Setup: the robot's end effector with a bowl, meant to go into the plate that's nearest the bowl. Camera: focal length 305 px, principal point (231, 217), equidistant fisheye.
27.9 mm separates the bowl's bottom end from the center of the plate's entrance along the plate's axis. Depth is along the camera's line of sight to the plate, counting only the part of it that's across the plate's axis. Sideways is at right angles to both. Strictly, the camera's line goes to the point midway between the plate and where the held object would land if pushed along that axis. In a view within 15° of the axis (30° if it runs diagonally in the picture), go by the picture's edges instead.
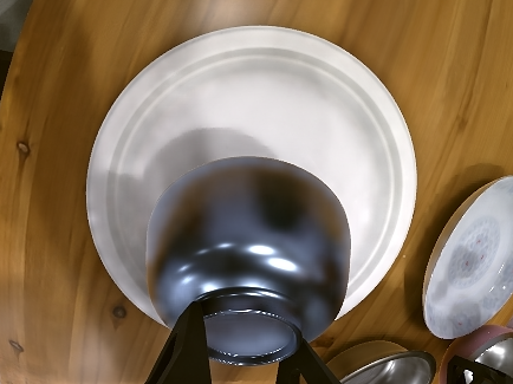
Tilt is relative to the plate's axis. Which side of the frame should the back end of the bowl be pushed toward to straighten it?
Right
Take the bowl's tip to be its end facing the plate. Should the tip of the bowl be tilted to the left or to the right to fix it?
The tip should be tilted to the left.
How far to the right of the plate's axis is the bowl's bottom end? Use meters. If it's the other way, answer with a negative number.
-0.0188
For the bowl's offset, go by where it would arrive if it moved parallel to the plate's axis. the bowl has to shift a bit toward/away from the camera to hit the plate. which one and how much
toward, 2.2 mm
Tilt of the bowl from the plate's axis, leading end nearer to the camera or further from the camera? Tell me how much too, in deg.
12.0° nearer
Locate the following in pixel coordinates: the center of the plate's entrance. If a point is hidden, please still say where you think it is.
(268, 213)
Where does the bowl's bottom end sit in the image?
(248, 247)
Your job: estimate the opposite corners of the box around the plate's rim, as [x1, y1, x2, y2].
[107, 48, 402, 336]
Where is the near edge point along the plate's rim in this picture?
(200, 59)
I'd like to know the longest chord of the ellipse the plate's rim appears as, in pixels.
299
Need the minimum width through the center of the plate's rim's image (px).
282
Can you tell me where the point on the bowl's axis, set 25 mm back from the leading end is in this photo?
(247, 281)
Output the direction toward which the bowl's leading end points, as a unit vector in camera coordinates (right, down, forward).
[0.07, -0.61, 0.79]
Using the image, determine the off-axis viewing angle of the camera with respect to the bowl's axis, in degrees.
43.2
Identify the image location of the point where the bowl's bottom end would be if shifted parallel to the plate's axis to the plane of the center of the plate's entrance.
(242, 228)
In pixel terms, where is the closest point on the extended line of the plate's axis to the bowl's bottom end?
(278, 231)
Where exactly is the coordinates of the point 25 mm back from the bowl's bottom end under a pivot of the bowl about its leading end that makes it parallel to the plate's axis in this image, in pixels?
(255, 270)
